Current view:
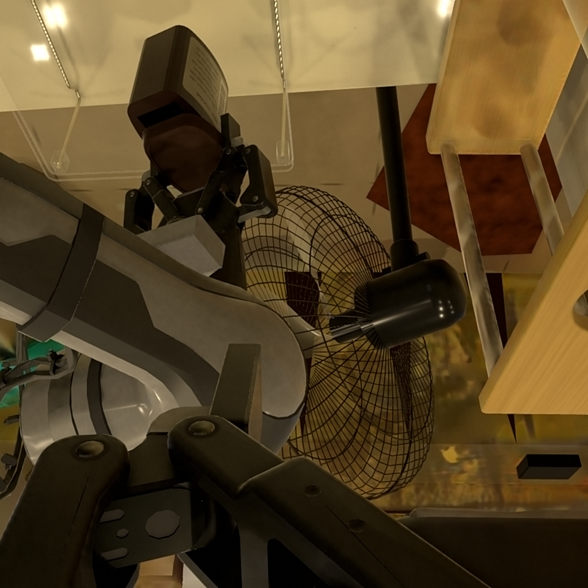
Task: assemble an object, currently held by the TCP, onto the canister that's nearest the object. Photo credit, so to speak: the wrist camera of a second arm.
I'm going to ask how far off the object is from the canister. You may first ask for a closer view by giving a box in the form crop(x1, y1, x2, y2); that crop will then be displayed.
crop(100, 20, 330, 250)
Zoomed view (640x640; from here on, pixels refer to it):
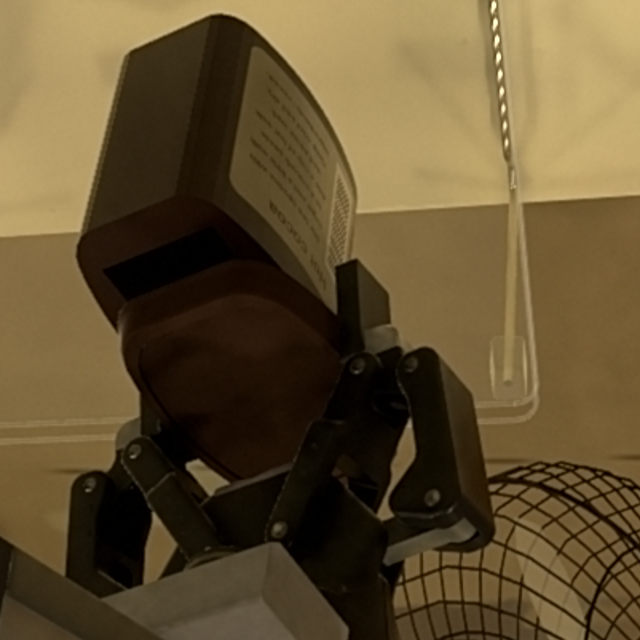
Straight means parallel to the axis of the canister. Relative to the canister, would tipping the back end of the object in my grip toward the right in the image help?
No
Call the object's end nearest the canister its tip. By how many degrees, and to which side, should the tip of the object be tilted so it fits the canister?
5° to the right
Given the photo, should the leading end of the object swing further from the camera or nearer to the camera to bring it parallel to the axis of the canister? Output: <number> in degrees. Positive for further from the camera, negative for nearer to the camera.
4
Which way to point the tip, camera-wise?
Away from the camera.
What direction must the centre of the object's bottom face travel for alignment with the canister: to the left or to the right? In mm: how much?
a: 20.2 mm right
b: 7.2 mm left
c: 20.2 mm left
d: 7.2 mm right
c
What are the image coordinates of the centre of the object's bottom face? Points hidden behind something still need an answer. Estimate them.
(265, 377)
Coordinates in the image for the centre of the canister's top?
(211, 319)
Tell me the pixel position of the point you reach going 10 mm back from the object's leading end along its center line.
(265, 401)
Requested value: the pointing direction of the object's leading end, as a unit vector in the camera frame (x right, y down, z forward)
[-0.05, -0.86, 0.50]
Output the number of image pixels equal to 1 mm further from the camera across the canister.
2.3
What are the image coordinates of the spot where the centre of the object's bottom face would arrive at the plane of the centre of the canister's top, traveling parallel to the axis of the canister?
(273, 327)
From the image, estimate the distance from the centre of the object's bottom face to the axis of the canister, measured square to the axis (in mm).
20.3 mm
